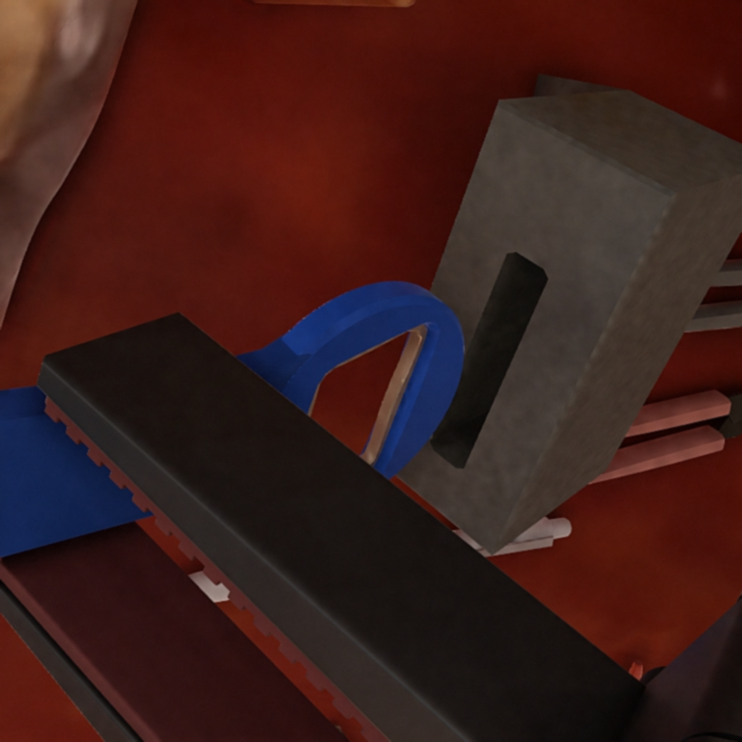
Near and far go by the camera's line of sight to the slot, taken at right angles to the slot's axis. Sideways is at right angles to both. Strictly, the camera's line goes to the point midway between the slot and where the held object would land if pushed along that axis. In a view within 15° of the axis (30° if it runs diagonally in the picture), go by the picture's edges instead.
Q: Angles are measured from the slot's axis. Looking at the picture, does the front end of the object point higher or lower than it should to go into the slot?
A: lower
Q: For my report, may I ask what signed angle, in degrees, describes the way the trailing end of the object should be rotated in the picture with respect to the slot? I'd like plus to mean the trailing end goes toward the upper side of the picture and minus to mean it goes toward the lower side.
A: -9°
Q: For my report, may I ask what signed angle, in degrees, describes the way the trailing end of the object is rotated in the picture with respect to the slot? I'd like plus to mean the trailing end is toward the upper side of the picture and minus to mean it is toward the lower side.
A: +9°
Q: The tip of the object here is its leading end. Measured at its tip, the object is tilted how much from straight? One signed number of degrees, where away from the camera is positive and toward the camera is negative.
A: -3°
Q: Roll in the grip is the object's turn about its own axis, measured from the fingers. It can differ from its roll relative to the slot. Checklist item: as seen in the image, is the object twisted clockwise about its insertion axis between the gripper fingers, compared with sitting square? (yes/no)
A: No
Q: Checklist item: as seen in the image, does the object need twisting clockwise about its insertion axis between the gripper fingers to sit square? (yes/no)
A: Yes
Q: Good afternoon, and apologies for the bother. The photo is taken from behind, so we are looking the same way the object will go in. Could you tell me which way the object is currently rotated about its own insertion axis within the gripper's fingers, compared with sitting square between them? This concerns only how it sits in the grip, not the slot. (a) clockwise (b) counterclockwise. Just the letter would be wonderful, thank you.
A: b
